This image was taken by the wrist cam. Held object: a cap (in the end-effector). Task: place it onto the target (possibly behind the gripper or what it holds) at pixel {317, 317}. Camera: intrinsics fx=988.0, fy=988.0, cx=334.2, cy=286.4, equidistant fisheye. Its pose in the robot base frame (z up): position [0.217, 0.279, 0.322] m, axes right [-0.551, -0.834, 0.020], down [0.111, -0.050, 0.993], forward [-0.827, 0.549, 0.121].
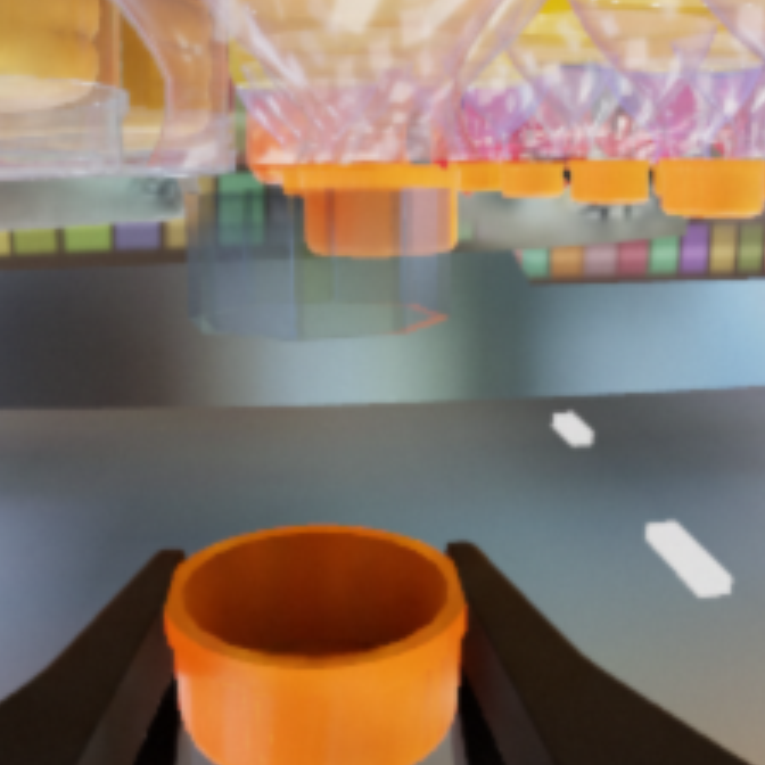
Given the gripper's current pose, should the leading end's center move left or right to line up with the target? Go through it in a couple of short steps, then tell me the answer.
Leading end at (314, 587), target at (317, 317)
Gap along the axis ≈ 28.0 mm
Pushed straight on, it lands at (307, 321)
Its miss has a component of 9.5 px left
Scale that way ≈ 10.19 px/mm
Offset = 9.5 / 10.19 = 0.9 mm
=> Right

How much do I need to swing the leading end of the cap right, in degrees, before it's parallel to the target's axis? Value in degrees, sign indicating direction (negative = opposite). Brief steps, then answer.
Leading end at (314, 587)
10 mm back along its center line: (317, 667)
If it were straight, that would be at (317, 670)
The difference has a component of 0.2 px right
At about 9.32 px/mm, that's 0.2 / 9.32 = 0.0 mm
Its tail end leans asin(0.0 / 10) = 0° that way
=> 0

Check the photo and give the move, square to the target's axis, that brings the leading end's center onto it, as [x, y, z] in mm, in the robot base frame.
[-2.4, 0.5, 0.0]

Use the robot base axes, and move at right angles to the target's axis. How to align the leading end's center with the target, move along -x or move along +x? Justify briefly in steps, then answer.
Move right ≈ 0.9 mm, along [-0.57, -0.82, 0.00]
Move farther from the camera ≈ 2.3 mm, along [-0.82, 0.57, 0.00]
x: 0.9 × -0.57 + 2.3 × -0.82 = -2.4 mm
=> -x

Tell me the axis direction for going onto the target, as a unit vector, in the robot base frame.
[0.00, 0.00, -1.00]

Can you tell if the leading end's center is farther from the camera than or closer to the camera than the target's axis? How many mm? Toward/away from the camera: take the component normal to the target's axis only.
Can't tell exactly from this view: probably between 8.0 mm closer and 2.0 mm farther. A closer look or another angle would help.

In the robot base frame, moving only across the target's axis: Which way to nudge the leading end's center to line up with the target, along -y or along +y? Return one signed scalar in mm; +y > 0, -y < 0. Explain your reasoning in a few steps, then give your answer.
Move right ≈ 0.9 mm, along [-0.57, -0.82, 0.00]
Move farther from the camera ≈ 2.3 mm, along [-0.82, 0.57, 0.00]
y: 0.9 × -0.82 + 2.3 × 0.57 = 0.6 mm
=> 0.6

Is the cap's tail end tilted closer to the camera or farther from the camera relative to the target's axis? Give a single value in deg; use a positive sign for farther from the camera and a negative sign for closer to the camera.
4

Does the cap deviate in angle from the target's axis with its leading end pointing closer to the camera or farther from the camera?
Closer

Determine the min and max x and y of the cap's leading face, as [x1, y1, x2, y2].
[162, 525, 467, 668]

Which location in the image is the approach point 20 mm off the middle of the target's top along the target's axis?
(321, 508)

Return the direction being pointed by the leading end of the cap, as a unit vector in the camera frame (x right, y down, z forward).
[-0.02, -0.98, -0.19]

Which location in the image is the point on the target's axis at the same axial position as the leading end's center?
(323, 578)
